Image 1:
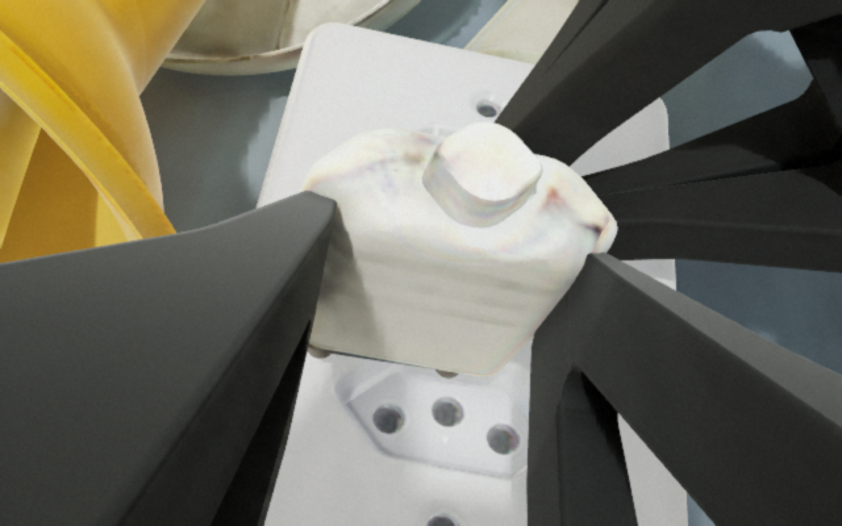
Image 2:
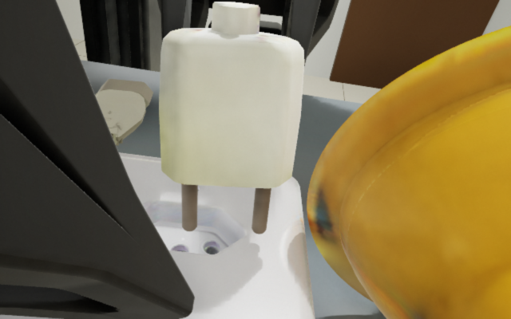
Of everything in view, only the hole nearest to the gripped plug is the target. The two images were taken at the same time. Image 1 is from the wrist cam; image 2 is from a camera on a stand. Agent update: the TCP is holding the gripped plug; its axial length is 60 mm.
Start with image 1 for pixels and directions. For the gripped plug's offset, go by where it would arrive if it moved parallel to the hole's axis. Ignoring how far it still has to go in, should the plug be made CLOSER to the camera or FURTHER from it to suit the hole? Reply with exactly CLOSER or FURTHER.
CLOSER
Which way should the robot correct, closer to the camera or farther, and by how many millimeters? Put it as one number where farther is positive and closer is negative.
-1.4 mm
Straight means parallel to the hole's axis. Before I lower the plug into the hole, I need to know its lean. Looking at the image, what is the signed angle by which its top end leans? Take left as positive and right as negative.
-5°
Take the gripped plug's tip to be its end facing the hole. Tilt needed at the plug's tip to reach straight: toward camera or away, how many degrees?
Toward, 7°
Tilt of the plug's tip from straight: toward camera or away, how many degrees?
Away, 7°
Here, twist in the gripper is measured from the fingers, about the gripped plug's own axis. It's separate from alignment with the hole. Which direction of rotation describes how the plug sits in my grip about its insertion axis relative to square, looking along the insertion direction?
Counterclockwise
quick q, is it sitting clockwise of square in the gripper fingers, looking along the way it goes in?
no
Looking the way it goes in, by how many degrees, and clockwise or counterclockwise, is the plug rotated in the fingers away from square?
It's rotated 3° counterclockwise away from square.
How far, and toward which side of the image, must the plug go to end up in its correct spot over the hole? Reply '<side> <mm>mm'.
right 13.2mm
